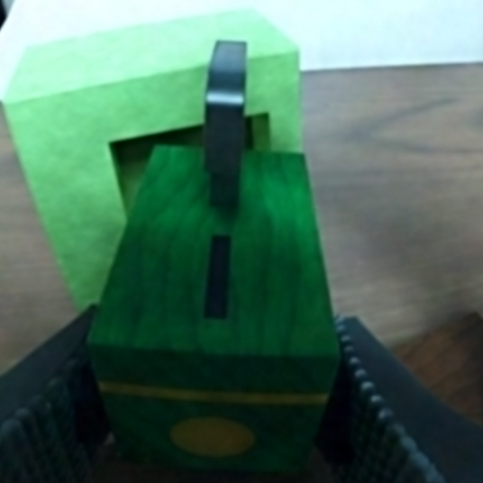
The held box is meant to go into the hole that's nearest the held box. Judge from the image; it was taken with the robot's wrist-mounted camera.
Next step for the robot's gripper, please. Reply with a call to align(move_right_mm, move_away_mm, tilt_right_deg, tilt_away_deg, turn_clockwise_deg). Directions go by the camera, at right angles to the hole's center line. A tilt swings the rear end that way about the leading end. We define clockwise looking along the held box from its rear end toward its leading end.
align(-4.6, -1.9, 15, 6, -7)
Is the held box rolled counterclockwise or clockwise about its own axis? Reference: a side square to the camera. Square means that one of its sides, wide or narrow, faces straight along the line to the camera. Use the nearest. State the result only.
counterclockwise
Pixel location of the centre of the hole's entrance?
(199, 197)
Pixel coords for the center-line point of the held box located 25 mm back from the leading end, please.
(221, 290)
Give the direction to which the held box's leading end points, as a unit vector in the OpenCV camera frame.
[-0.01, -0.46, 0.89]
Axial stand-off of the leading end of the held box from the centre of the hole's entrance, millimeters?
7.2 mm
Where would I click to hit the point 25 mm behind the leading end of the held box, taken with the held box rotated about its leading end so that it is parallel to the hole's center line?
(257, 290)
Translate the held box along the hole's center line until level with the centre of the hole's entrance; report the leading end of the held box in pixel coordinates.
(219, 196)
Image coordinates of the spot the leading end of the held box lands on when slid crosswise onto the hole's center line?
(205, 215)
